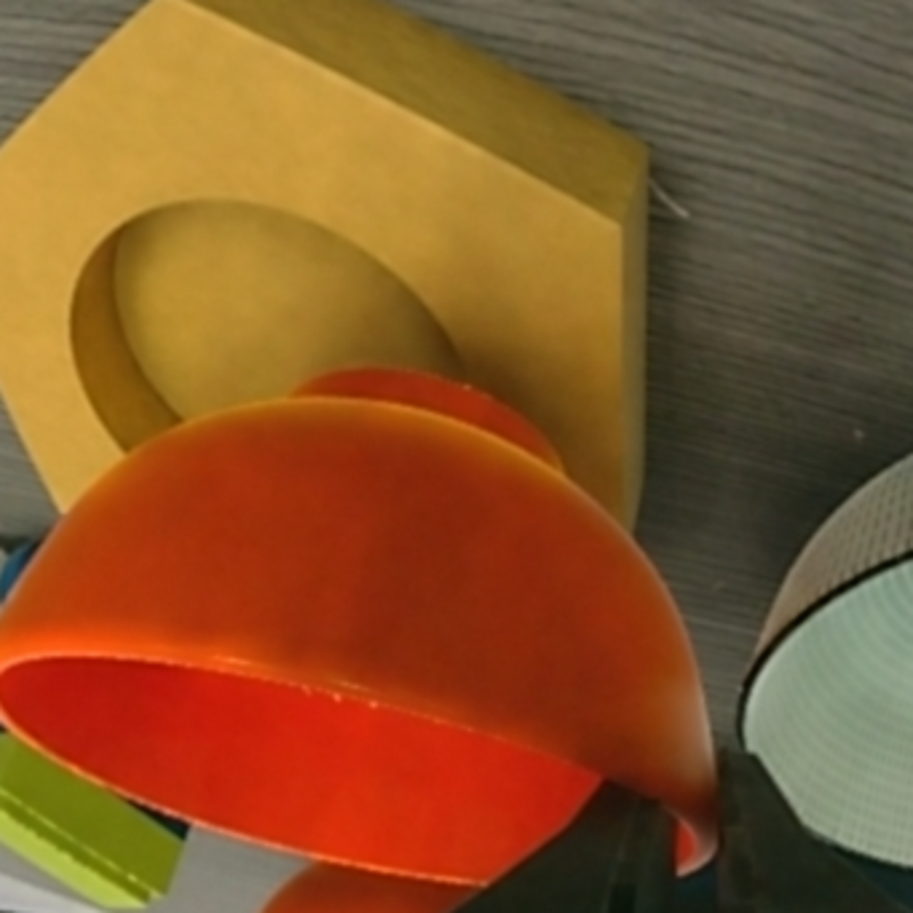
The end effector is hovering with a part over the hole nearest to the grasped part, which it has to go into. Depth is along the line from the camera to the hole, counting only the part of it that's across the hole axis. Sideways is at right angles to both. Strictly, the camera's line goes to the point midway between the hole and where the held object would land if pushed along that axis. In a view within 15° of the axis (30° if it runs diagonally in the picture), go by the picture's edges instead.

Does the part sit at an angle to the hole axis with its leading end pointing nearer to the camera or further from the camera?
Nearer
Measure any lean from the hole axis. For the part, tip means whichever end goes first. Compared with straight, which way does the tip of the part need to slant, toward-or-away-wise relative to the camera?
Away from the camera
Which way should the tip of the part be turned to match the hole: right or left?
Right
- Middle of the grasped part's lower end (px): x=417, y=459
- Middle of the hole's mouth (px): x=262, y=399
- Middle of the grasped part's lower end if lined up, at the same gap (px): x=250, y=419
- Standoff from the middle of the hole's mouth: 5.4 mm
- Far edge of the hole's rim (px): x=215, y=523
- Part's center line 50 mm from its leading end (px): x=348, y=743
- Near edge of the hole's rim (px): x=334, y=231
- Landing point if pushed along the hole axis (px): x=426, y=438
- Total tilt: 13°
